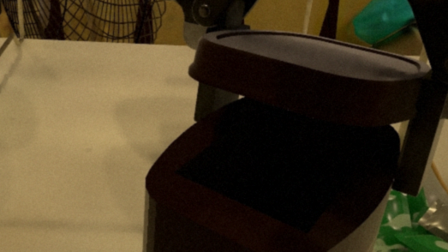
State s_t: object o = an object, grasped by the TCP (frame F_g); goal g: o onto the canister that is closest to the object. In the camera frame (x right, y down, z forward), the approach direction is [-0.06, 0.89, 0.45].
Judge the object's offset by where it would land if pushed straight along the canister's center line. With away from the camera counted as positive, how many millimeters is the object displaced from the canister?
28.2 mm
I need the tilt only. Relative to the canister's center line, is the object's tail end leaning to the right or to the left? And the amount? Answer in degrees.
3 deg right
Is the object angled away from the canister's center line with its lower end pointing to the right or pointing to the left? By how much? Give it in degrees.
3 deg left
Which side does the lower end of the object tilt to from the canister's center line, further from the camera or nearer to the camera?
nearer
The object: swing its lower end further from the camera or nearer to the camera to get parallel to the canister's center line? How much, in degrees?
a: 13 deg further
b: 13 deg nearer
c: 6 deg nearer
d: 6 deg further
a
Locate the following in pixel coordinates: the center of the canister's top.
(284, 153)
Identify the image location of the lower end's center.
(315, 85)
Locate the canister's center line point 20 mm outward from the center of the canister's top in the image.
(294, 97)
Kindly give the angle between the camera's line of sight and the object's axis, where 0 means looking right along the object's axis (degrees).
80
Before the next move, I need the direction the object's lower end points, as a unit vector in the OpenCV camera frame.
[-0.17, 0.95, 0.25]
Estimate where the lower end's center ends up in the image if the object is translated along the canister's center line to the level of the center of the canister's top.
(309, 117)
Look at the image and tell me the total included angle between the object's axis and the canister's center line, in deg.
14
